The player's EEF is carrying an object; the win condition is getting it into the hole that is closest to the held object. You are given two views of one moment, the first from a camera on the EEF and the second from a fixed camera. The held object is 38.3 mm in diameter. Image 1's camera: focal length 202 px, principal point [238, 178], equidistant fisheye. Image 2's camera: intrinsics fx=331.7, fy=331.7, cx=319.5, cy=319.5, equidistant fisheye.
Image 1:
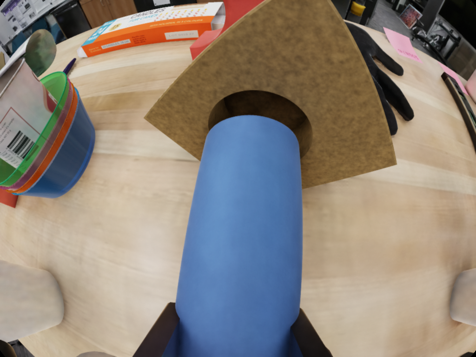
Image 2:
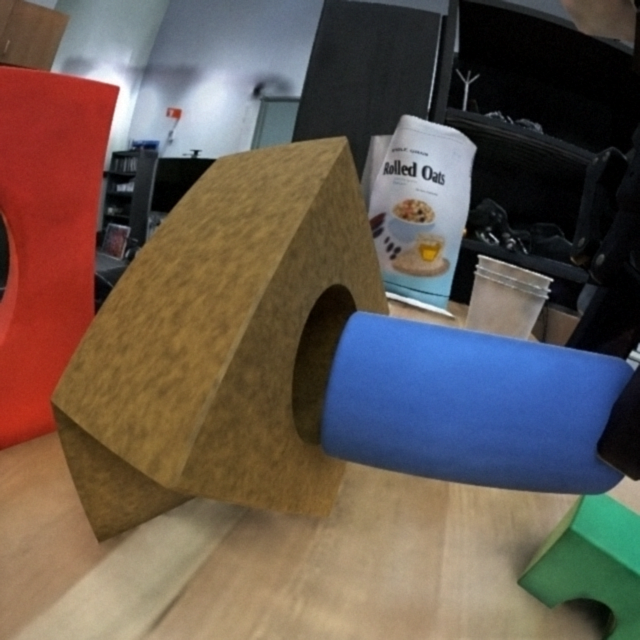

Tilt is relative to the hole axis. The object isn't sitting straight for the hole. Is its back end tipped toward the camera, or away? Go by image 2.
Away
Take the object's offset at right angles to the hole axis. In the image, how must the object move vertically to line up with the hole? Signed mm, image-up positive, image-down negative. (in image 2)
+4 mm
